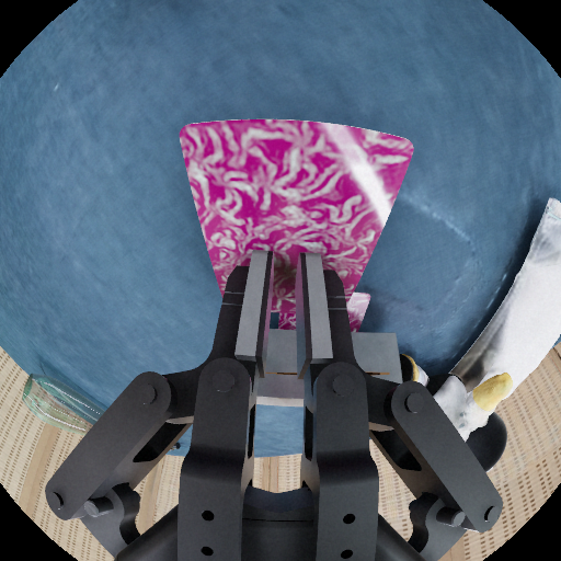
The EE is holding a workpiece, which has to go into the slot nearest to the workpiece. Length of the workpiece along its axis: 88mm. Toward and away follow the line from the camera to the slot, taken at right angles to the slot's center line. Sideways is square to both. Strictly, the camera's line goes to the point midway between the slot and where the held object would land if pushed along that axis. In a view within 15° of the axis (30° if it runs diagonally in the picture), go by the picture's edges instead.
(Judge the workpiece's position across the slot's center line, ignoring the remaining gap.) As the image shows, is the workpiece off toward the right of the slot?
No
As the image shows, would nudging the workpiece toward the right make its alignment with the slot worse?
No
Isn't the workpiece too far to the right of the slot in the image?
No
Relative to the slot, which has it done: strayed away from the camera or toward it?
away
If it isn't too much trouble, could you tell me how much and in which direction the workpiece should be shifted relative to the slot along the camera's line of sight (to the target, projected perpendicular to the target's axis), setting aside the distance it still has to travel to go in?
14.0 mm toward the camera
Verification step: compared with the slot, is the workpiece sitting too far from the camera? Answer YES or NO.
YES
